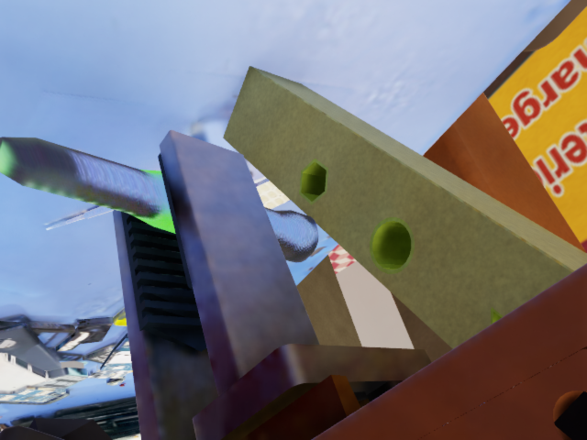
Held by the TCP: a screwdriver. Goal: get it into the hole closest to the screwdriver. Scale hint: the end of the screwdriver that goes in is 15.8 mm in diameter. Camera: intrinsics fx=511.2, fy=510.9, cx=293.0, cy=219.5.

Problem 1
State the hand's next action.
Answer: Tilt the screwdriver's rear end 8° toward the bottom of the picture, pivoting on its leading end. Move the screwdriver 1 mm toward the top of the picture and 7 mm to the near side. Then slide it straight in.
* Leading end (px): (307, 240)
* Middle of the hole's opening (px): (391, 245)
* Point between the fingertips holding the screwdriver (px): (178, 186)
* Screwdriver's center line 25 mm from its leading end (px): (246, 223)
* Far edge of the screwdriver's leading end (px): (293, 239)
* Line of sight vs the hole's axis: 39°
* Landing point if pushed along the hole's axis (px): (376, 246)
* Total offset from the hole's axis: 7 mm
